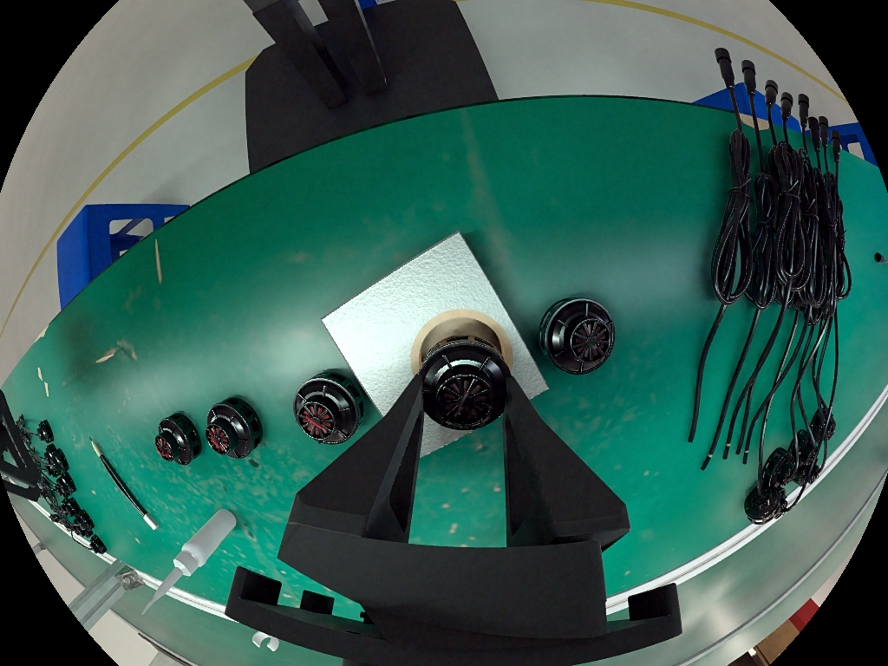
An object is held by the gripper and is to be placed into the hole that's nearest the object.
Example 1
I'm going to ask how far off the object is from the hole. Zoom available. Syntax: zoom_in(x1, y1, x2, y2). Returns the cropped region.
zoom_in(370, 270, 570, 470)
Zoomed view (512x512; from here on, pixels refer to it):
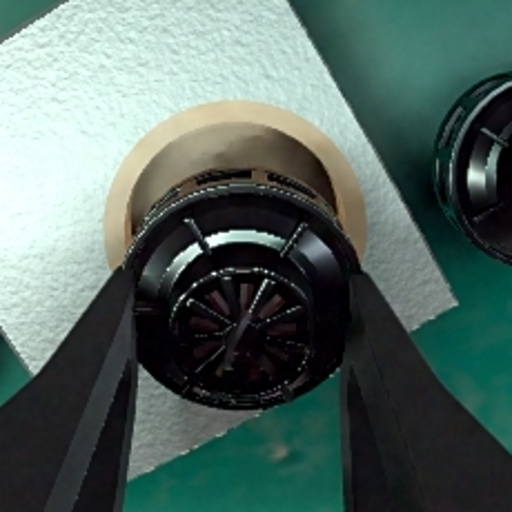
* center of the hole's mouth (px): [235, 232]
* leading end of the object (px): [240, 273]
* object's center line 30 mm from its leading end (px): [243, 348]
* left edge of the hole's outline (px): [123, 231]
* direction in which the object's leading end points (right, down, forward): [0.05, -0.22, 0.97]

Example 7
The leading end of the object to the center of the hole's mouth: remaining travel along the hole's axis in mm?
Can't tell exactly from nearly end-on: probably 0 to 9 mm. A side view would settle it.
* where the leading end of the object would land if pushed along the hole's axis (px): [239, 265]

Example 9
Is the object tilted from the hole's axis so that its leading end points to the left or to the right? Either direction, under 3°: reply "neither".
neither

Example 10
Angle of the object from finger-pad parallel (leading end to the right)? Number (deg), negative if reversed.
-1

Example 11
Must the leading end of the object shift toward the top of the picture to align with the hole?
yes

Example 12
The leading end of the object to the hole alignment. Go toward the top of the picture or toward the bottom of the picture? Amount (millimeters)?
up, 6.1 mm

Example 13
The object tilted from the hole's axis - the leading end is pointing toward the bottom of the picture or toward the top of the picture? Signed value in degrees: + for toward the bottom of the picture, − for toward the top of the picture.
-4

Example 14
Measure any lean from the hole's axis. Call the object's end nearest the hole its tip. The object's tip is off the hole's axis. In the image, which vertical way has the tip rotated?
Up

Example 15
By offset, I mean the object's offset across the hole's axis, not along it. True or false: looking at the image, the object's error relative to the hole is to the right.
True
